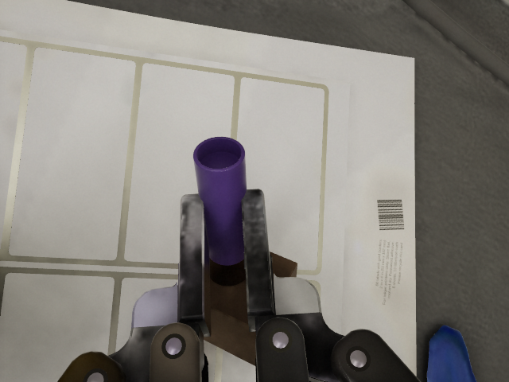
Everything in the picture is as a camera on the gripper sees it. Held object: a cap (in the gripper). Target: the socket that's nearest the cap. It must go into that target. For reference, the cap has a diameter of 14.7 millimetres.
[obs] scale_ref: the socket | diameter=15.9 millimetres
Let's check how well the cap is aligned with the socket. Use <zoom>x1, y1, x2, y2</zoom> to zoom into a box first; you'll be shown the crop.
<zoom>130, 130, 350, 350</zoom>
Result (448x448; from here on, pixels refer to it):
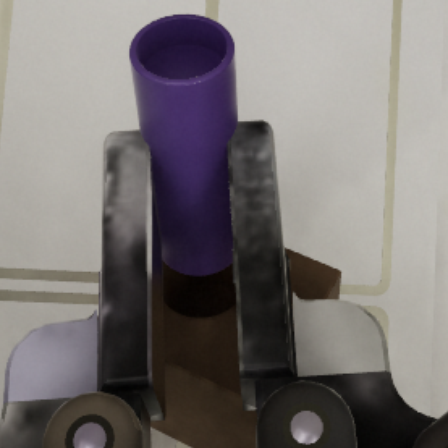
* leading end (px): [199, 240]
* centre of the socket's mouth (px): [202, 278]
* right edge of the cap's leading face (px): [243, 235]
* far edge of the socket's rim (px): [198, 242]
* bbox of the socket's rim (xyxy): [157, 242, 246, 317]
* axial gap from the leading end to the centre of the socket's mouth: 10.6 mm
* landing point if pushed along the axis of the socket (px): [203, 275]
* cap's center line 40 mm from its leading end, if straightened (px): [183, 68]
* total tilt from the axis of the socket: 0°
